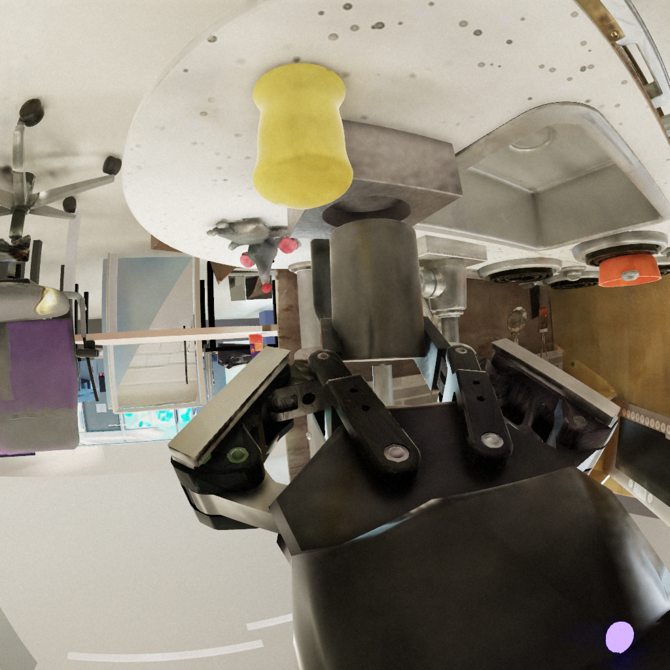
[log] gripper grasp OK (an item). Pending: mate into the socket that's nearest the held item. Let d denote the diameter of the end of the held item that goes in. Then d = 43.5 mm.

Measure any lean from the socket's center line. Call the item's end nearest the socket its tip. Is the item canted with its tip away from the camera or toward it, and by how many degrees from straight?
Tip away from the camera, 5°
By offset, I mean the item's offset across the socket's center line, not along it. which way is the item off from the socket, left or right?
right
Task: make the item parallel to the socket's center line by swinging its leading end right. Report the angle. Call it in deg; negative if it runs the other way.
-1
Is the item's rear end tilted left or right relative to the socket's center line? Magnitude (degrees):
Left, 1°
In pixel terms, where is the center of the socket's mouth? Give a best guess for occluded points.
(366, 214)
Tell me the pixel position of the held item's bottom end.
(372, 236)
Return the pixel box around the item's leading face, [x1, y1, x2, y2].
[329, 217, 415, 250]
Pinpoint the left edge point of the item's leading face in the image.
(329, 239)
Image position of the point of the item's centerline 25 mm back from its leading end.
(376, 283)
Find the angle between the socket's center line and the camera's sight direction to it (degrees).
69°
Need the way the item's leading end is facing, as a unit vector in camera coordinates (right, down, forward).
[-0.04, -0.99, 0.10]
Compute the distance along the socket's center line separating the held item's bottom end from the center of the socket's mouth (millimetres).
12 mm
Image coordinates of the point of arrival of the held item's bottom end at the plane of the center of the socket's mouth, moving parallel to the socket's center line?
(370, 214)
